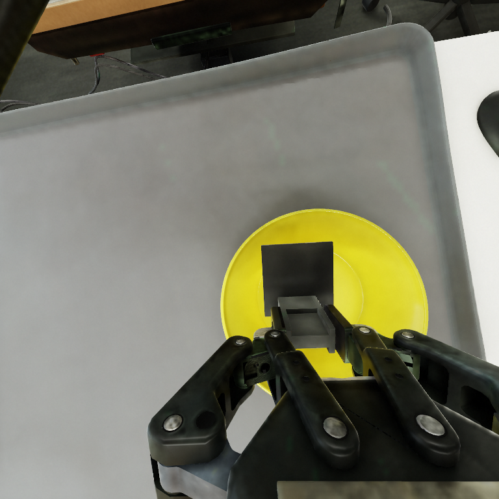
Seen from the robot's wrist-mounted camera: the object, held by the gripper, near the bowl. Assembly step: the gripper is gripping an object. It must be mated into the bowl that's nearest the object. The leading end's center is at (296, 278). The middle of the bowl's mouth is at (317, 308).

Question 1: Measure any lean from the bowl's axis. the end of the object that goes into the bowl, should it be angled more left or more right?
right
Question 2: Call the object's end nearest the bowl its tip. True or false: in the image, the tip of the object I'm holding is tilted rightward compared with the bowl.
False
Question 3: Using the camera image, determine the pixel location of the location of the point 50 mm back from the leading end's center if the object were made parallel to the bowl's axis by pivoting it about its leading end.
(302, 283)
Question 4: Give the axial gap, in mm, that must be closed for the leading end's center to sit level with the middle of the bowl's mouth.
Hard to tell when looking along the axis: roughly 0 to 18 mm. A look from the side would help.
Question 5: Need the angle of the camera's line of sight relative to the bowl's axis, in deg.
14 degrees
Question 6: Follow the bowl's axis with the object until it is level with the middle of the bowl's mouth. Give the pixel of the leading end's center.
(295, 277)
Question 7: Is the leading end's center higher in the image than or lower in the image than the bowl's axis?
Higher
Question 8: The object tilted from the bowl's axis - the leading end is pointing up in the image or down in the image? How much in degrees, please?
Up, 16 degrees
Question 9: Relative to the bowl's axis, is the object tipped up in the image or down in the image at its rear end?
Down
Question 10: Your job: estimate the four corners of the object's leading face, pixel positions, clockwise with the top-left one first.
(260, 245), (332, 241), (330, 309), (264, 312)
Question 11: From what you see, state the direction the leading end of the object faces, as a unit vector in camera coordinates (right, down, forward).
[0.03, -0.22, 0.98]
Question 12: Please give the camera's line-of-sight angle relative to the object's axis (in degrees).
22 degrees
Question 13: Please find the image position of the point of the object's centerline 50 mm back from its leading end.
(311, 305)
